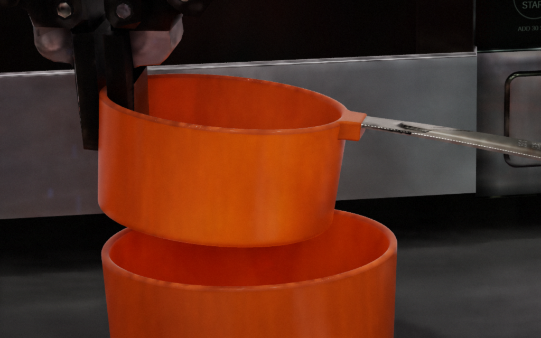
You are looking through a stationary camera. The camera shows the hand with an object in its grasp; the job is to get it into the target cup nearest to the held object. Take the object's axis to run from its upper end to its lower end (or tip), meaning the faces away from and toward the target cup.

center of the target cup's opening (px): (249, 242)
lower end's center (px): (215, 212)
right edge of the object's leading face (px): (331, 221)
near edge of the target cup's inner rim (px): (252, 286)
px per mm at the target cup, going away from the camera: 0.9
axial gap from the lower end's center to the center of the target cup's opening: 9.5 mm
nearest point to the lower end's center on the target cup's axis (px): (248, 212)
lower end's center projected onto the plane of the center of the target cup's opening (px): (216, 242)

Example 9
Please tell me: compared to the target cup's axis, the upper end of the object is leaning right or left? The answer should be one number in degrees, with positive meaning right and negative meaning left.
7

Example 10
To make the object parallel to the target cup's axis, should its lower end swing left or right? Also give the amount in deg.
7° right

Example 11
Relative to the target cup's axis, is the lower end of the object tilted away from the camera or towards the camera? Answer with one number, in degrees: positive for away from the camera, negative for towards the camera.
1

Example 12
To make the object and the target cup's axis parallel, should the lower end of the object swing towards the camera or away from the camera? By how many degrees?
1° towards

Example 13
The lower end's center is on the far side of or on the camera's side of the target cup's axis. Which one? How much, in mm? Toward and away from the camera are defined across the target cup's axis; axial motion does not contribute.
1.4 mm to the far side

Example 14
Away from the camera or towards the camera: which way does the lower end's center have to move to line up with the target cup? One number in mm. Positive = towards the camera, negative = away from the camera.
1.4
